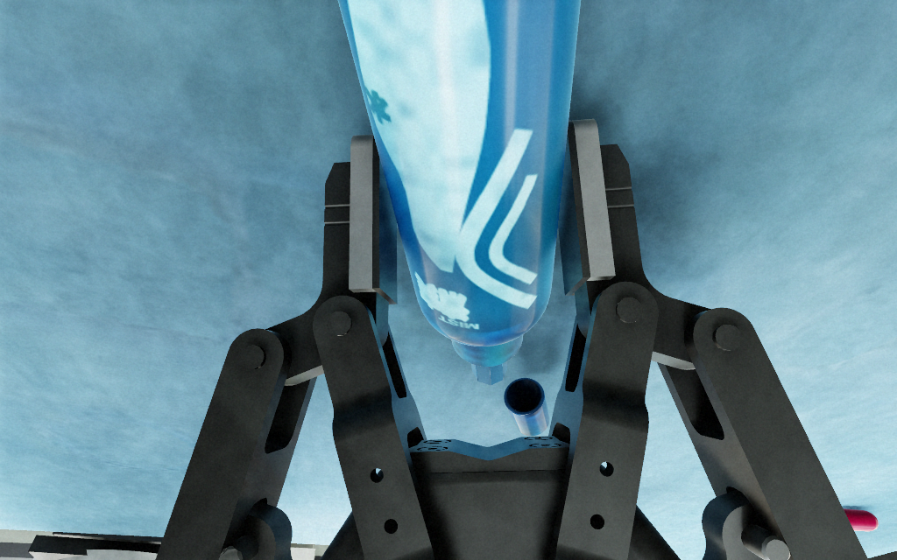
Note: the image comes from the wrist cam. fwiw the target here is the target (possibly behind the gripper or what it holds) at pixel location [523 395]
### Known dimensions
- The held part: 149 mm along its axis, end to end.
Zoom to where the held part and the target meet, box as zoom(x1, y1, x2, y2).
zoom(410, 280, 580, 450)
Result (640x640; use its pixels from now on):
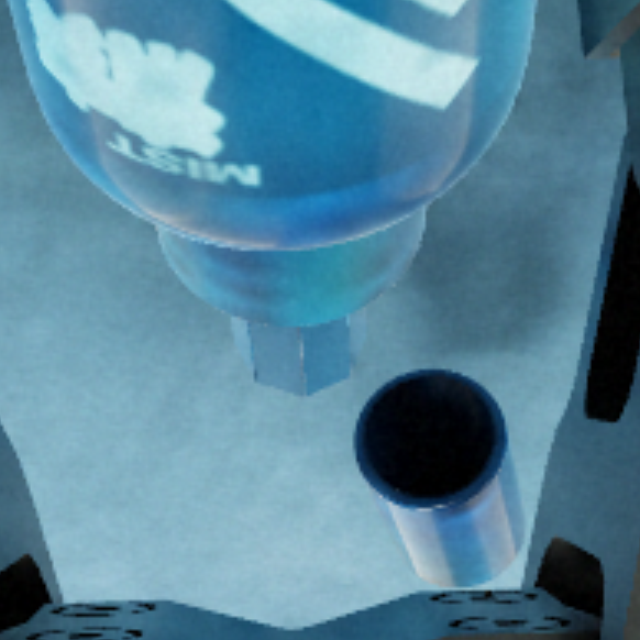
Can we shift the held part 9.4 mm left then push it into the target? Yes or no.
No. That move goes the wrong way. Swing the held part's rear end 9° left and 3° away from the camera, pivoting on its leading end. Move the held part 9.4 mm right. Then slide it straight in.
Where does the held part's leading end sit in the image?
(300, 337)
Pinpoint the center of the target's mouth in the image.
(428, 434)
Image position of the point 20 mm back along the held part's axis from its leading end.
(291, 234)
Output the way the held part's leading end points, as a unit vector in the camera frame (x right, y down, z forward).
[0.11, 0.63, 0.77]
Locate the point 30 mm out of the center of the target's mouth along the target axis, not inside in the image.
(384, 304)
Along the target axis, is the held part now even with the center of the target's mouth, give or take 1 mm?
no
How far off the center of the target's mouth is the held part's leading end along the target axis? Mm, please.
30.9 mm
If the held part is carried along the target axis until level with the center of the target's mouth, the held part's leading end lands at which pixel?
(354, 467)
